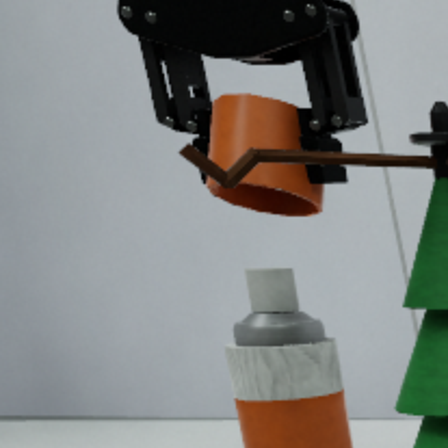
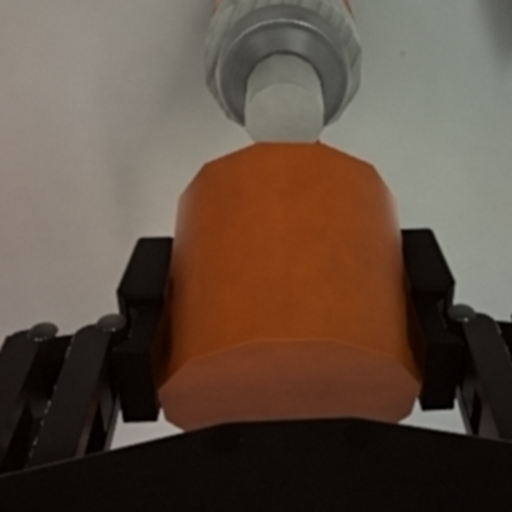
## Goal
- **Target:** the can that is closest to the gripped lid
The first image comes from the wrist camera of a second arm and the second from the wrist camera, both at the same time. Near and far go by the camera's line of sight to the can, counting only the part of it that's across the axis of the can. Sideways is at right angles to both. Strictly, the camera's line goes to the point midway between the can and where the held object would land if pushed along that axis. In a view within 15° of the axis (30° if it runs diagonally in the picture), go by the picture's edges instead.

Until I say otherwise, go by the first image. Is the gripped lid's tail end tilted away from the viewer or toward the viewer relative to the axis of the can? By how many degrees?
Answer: 15° away

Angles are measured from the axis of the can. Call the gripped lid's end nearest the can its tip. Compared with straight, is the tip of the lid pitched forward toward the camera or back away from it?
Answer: The tip is pitched forward toward the camera.

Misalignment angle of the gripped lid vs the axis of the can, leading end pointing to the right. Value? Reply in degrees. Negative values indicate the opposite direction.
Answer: -11

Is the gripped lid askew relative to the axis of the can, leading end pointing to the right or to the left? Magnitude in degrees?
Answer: 11° left

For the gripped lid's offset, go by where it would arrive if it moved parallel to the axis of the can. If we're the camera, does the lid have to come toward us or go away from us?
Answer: toward us

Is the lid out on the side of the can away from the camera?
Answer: Yes
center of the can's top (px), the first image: (268, 268)
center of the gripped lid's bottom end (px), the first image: (266, 200)
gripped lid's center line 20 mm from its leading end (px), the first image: (269, 158)
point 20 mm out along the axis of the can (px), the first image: (260, 223)
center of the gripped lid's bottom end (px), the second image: (287, 215)
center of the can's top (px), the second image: (284, 121)
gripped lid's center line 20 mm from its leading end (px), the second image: (289, 300)
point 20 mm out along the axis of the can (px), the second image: (285, 161)
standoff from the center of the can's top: 0.0302 m
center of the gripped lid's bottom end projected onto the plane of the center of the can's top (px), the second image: (286, 147)
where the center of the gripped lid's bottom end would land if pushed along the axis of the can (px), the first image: (278, 267)
